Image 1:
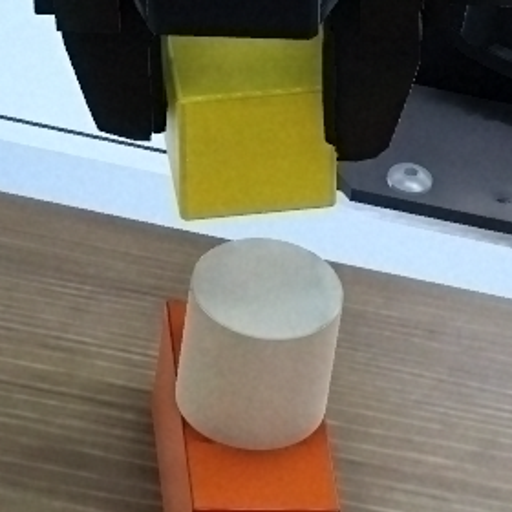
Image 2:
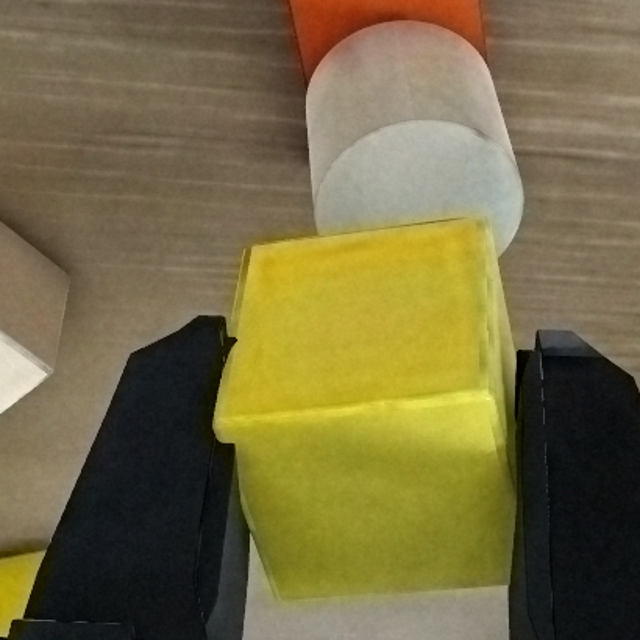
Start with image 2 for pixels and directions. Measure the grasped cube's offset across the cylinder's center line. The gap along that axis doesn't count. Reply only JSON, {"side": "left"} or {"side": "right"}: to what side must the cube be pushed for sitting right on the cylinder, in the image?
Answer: {"side": "right"}
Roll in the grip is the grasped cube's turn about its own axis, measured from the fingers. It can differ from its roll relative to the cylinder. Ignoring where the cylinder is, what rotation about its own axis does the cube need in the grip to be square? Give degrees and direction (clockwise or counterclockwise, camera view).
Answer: 11° clockwise
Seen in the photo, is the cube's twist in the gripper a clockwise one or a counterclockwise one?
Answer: It's a counterclockwise twist.
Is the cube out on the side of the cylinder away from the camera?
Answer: No
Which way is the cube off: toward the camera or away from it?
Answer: Toward the camera, 3.9 mm.
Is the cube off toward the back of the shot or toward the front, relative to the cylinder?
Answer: Toward the front
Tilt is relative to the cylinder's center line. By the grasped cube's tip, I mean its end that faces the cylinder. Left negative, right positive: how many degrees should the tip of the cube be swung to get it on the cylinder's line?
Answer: -7°
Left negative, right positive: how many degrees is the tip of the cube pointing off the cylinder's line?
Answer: 7°
